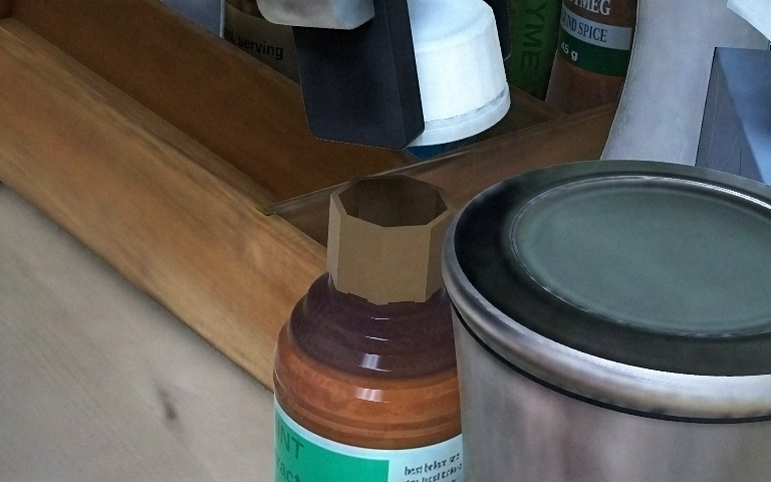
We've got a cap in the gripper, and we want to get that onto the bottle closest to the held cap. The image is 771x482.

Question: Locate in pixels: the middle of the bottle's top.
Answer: (392, 202)

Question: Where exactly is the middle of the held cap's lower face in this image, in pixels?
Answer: (431, 111)

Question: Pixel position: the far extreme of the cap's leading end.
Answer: (433, 78)

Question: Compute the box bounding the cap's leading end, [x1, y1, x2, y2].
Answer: [353, 77, 510, 147]

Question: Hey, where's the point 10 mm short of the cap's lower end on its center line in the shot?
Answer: (425, 63)

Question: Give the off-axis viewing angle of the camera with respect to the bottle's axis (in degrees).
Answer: 63

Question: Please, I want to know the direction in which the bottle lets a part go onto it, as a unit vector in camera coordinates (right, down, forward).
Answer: [-0.06, 0.88, 0.47]

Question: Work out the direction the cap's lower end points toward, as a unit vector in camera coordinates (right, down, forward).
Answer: [0.13, 0.87, 0.47]

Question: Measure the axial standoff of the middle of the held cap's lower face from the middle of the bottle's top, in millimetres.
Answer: 21.3

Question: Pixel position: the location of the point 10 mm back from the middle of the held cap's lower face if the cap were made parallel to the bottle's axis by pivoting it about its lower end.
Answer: (435, 62)

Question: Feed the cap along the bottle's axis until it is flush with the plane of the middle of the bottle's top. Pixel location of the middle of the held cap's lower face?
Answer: (423, 210)

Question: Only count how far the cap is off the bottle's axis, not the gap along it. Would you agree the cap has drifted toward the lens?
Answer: Yes

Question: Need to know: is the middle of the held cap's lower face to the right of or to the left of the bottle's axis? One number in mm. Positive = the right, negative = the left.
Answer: 6.1

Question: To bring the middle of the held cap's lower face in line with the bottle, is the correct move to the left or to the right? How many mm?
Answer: 6.1 mm left
